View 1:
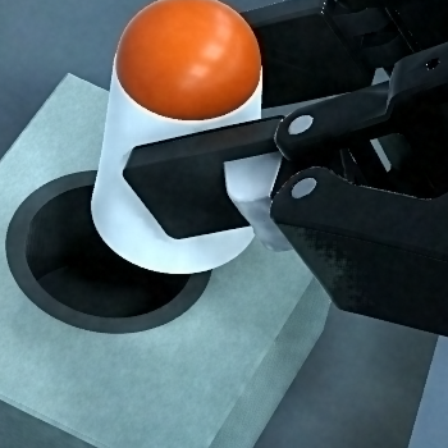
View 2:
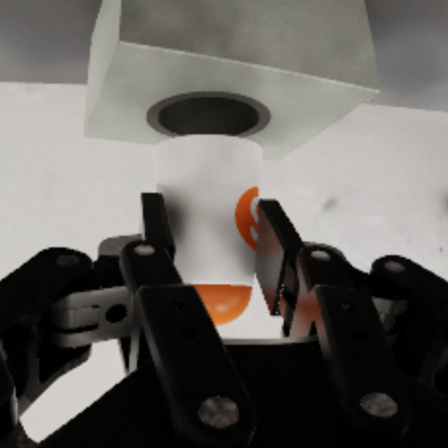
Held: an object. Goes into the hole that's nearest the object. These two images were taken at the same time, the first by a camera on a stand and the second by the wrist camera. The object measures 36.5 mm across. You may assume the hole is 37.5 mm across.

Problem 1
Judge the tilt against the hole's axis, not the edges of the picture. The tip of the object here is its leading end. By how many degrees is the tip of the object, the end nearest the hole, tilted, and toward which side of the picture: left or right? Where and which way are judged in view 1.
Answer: 4° to the right
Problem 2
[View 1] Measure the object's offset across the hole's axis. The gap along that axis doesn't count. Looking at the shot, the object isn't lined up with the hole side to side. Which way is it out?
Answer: Right
